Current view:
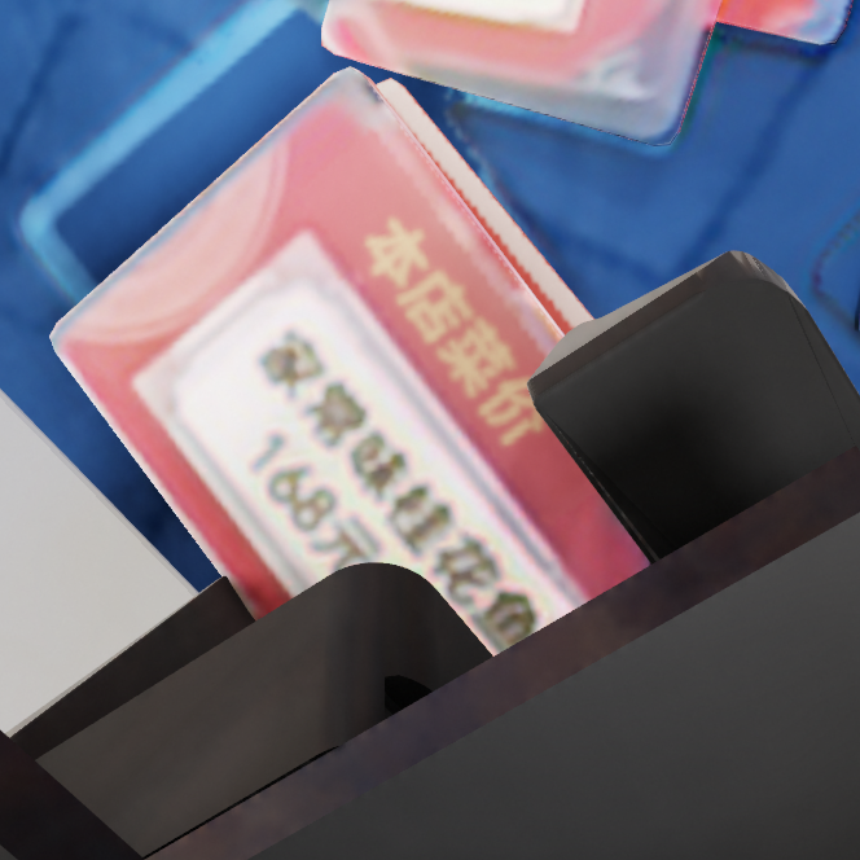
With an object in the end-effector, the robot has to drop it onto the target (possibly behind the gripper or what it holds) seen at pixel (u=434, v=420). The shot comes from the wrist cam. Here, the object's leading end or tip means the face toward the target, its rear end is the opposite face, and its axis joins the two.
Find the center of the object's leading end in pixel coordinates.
(399, 471)
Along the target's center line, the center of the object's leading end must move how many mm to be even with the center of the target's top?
Unclear from nearly end-on: probably 29 to 51 mm. A look from the side would help.
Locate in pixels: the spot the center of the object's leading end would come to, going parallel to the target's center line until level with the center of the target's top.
(428, 443)
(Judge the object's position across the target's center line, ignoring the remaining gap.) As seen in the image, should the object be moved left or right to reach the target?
Right
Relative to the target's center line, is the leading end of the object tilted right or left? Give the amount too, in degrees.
Right, 7.0°
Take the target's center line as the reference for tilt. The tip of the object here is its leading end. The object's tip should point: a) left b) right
a
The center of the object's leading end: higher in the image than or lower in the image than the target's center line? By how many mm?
Lower, 3.8 mm
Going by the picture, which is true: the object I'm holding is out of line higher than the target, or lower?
lower
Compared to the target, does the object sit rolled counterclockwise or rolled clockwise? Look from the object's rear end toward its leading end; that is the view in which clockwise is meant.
Clockwise
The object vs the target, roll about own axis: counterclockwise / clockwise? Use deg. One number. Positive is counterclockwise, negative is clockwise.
-1.9
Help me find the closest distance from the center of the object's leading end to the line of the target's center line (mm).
4.0 mm
